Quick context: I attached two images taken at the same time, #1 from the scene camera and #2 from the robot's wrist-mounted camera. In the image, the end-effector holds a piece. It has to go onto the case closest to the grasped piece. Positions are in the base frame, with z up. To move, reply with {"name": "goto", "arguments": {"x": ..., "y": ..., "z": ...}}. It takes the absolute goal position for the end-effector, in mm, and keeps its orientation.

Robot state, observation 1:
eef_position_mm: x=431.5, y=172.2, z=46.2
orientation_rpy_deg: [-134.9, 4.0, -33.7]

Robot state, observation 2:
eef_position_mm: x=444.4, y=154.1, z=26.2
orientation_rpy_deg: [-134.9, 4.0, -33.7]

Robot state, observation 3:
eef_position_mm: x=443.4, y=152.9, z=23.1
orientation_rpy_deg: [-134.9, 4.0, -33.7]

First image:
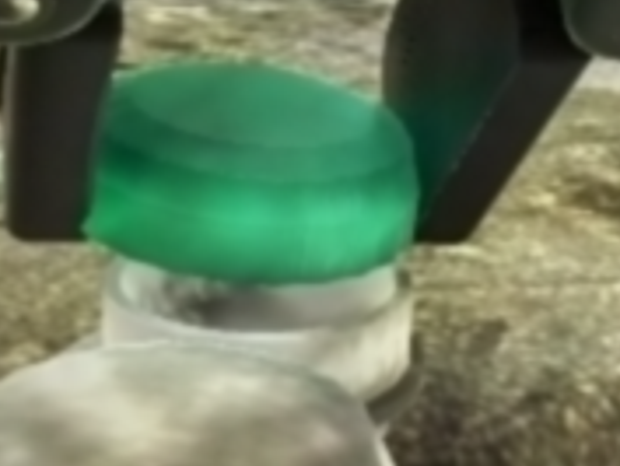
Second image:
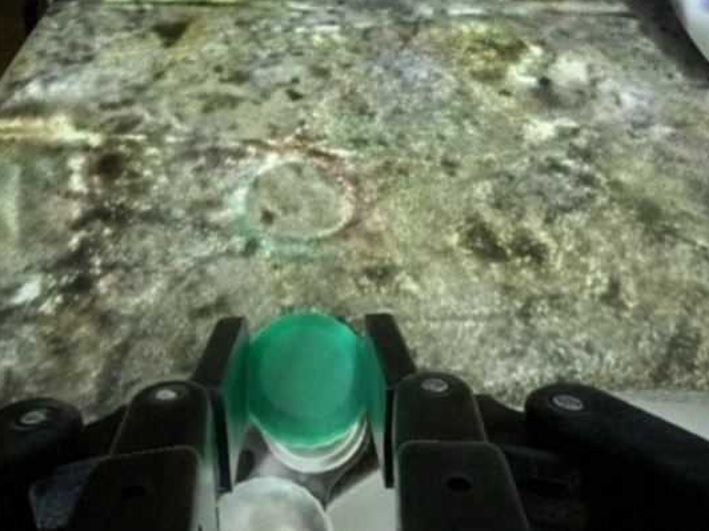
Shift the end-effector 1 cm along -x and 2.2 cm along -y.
{"name": "goto", "arguments": {"x": 433.4, "y": 130.9, "z": 23.1}}
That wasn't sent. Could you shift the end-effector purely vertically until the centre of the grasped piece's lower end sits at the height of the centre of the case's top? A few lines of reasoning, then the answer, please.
Now at x=443.4, y=152.9, z=23.1
Move by x=0.0, y=0.0, z=-4.1
x: 443.4 + 0.0 = 443.4
y: 152.9 + 0.0 = 152.9
z: 23.1 - 4.1 = 19.0
=> {"name": "goto", "arguments": {"x": 443.4, "y": 152.9, "z": 19.0}}
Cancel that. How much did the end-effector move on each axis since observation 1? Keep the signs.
x=11.9, y=-19.3, z=-23.1
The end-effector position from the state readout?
x=443.4, y=152.9, z=23.1
